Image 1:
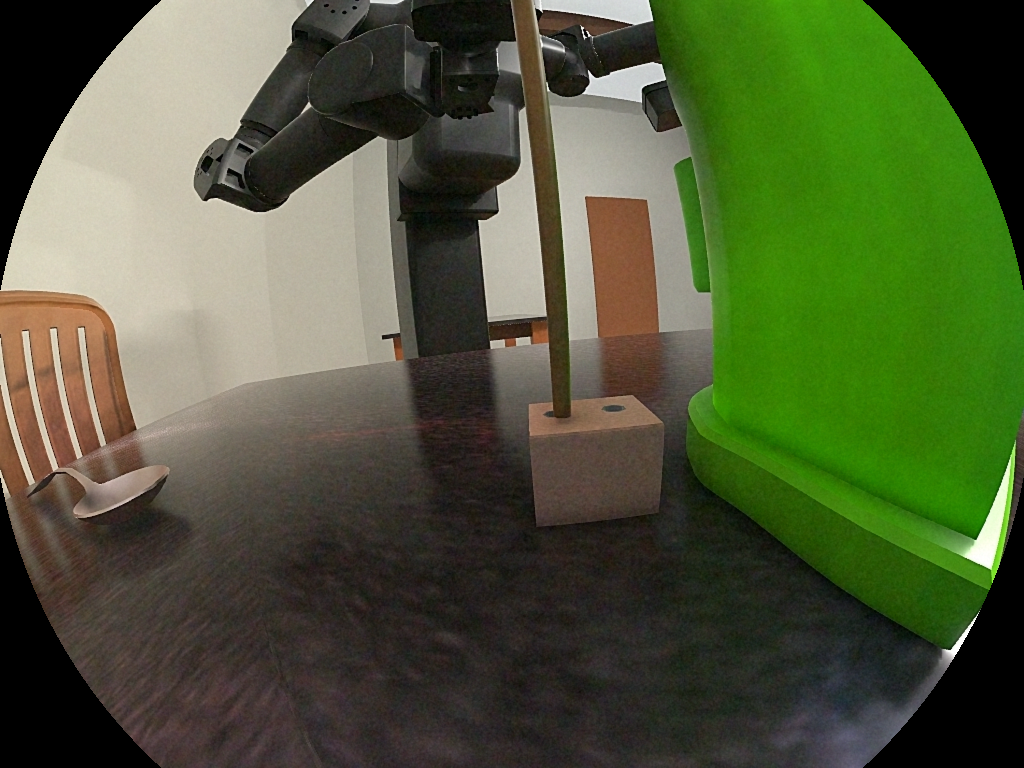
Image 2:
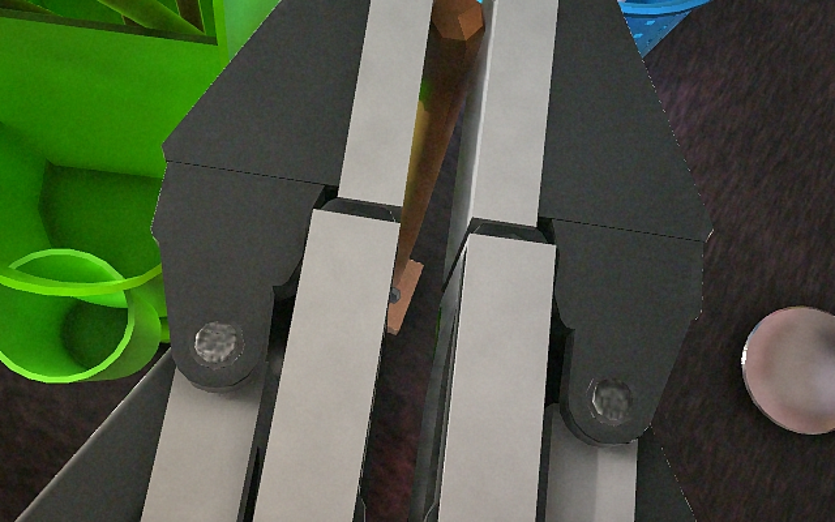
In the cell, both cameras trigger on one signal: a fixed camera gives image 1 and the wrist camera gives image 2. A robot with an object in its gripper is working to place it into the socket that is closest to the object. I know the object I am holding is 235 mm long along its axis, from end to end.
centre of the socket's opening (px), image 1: (555, 413)
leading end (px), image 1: (562, 415)
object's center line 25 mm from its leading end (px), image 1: (557, 313)
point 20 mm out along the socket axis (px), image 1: (550, 337)
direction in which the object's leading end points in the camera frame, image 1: [0.08, 0.97, 0.21]
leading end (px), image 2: (393, 281)
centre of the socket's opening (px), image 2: (392, 295)
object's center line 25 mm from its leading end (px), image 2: (395, 272)
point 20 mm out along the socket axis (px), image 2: (394, 289)
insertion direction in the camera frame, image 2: [-0.07, 0.14, 0.99]
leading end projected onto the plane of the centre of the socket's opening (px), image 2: (393, 281)
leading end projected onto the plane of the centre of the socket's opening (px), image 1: (562, 418)

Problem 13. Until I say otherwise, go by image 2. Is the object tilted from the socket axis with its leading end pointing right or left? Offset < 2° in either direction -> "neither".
neither

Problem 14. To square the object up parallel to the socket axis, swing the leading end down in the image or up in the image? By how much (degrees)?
0°

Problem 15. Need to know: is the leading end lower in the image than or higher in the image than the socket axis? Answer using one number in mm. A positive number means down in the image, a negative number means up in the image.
-5.1
